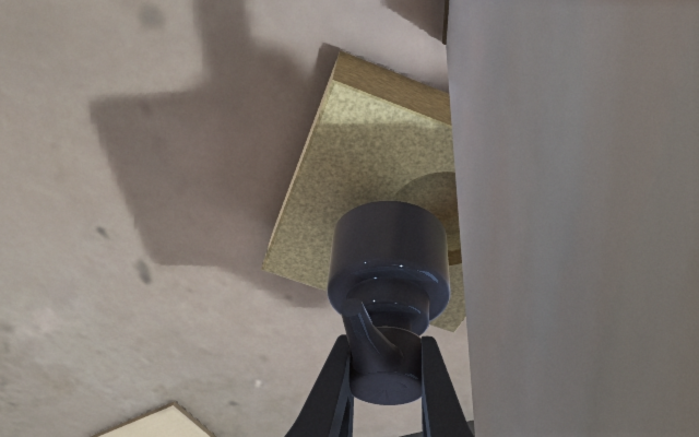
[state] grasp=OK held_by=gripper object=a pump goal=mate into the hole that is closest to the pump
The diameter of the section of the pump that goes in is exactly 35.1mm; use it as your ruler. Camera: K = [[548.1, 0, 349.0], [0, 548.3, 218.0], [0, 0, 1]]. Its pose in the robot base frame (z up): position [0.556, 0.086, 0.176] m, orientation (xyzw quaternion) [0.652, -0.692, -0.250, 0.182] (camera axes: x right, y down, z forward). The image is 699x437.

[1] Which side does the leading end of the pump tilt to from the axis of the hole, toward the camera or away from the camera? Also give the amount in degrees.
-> Toward, 12.3°

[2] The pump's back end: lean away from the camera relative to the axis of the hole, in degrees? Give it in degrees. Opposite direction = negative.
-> 12.3

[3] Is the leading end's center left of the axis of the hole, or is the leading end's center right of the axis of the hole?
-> Left

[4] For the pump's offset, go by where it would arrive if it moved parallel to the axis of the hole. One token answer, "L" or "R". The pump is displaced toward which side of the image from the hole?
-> L

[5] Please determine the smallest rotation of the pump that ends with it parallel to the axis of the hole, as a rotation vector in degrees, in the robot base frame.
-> [1, 12, 0]

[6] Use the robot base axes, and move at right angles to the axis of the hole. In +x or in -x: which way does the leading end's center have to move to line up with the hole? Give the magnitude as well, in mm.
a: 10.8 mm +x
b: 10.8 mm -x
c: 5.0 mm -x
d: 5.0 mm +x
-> c

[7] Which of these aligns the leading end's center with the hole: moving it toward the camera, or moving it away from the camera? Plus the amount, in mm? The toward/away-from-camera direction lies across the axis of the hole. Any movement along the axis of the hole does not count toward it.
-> Away, 5.4 mm

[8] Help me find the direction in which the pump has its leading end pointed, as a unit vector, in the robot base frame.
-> [0.21, -0.01, -0.98]

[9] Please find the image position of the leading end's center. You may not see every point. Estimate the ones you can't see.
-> (389, 239)

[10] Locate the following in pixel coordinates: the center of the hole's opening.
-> (443, 221)

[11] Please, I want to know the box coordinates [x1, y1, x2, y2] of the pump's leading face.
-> [333, 200, 446, 273]

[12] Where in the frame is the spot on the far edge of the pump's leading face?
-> (392, 273)

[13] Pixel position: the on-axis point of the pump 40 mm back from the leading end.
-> (386, 356)

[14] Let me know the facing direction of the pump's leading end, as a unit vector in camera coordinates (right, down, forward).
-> [0.07, -0.74, 0.67]

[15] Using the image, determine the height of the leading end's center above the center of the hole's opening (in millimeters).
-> 15.8 mm

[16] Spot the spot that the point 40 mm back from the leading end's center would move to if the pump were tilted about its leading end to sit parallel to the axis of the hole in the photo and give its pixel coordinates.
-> (386, 337)

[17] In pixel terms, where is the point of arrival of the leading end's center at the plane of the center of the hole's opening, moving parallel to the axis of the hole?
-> (389, 210)
